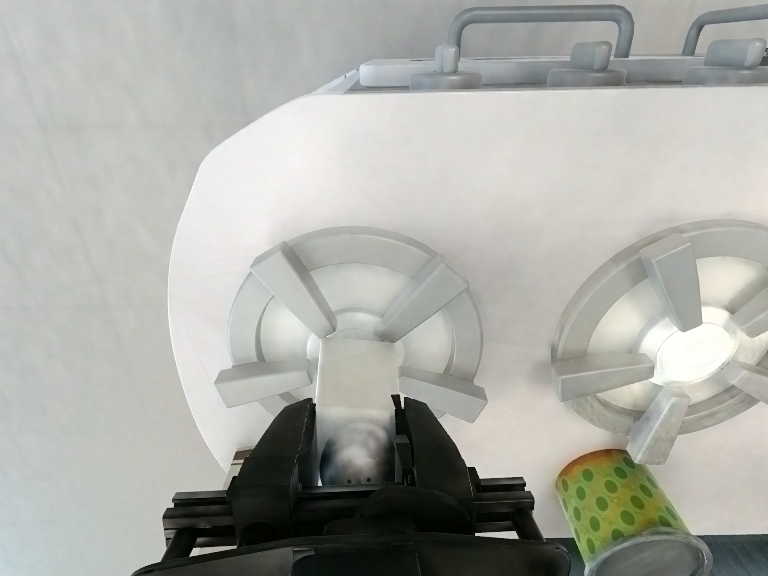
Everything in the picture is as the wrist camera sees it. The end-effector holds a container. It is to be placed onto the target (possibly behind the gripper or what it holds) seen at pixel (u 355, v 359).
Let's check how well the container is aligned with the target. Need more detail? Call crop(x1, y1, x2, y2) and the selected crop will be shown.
crop(210, 236, 550, 576)
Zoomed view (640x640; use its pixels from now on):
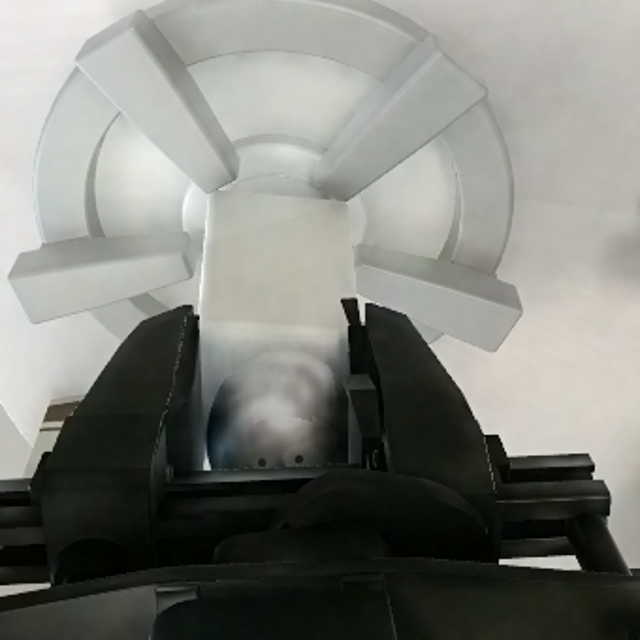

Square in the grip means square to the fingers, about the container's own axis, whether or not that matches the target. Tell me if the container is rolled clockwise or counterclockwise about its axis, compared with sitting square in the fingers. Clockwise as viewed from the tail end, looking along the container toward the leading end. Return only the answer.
clockwise

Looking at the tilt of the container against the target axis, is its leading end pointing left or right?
left

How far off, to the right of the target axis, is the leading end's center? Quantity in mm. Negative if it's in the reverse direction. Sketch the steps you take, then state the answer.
Leading end at [273, 258], target at [273, 232]
Gap along the axis ≈ 14.6 mm
Pushed straight on, it lands at [276, 223]
Its miss has a component of 1.8 px right
Scale that way ≈ 3.74 px/mm
Offset = 1.8 / 3.74 = 0.5 mm
Final answer: 0.5

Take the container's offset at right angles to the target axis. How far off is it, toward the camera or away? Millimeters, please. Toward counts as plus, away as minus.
+3.2 mm

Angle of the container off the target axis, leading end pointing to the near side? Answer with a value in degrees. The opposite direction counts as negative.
-13

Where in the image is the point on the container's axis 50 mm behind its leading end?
[273, 378]

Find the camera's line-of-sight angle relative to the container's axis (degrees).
27 deg

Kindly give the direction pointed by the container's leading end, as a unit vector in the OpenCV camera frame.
[-0.06, -0.27, 0.96]
